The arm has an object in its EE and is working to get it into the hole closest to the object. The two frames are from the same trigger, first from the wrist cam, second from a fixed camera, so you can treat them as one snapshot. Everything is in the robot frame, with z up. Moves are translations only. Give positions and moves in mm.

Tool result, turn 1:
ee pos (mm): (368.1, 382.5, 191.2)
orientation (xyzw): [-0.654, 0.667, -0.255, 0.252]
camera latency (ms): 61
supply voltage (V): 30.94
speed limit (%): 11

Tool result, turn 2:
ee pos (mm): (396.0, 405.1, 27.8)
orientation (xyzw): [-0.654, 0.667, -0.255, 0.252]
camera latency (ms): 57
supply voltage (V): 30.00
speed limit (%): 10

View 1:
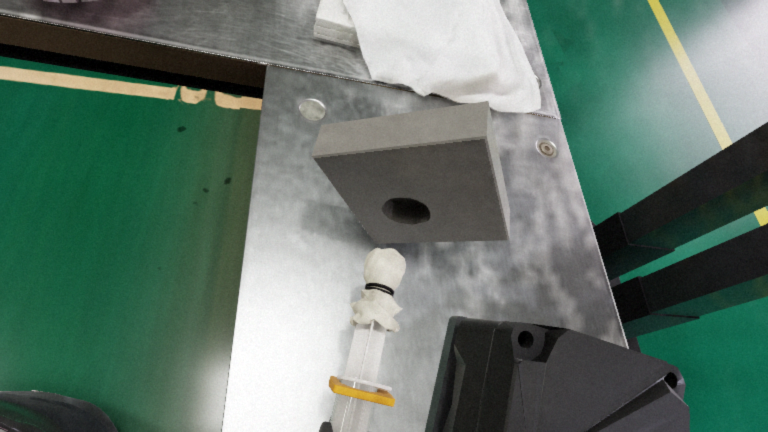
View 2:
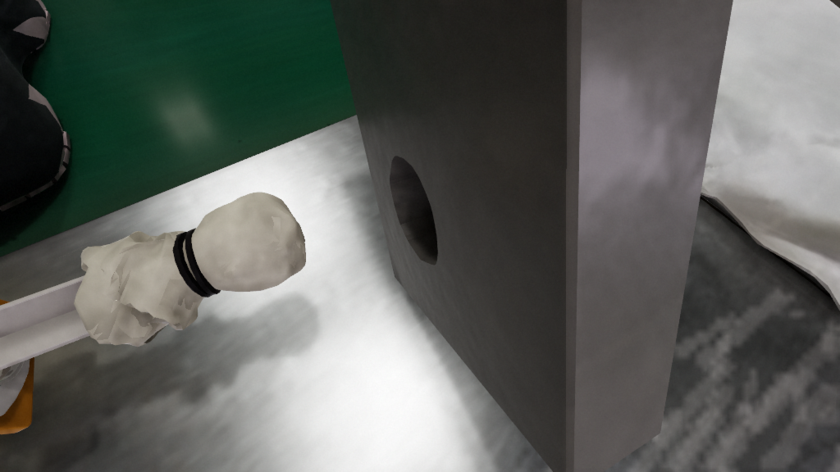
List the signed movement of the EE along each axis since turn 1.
(27.9, 22.6, -163.4)

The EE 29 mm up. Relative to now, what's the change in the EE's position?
(0.0, 0.0, 29.0)
